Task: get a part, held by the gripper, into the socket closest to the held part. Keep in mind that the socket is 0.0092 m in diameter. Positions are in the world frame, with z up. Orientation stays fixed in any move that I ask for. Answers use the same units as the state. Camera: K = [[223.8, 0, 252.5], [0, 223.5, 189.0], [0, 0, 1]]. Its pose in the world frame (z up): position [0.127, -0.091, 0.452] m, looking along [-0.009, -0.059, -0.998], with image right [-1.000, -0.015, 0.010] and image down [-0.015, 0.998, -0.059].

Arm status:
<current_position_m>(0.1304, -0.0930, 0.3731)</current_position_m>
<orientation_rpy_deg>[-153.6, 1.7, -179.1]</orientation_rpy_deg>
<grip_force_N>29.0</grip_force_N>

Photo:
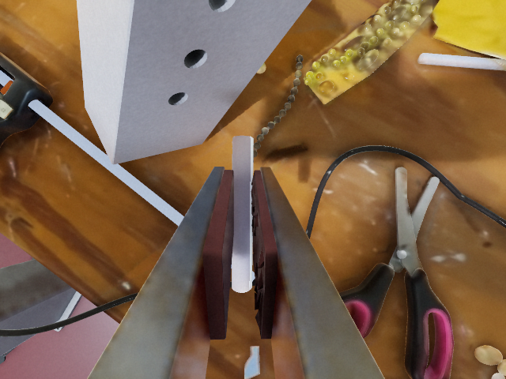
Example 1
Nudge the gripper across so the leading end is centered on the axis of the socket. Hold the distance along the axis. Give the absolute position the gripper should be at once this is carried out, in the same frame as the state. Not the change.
(0.1321, -0.0921, 0.3689)
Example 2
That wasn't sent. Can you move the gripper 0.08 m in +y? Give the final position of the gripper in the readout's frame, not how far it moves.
(0.1304, -0.0130, 0.3731)
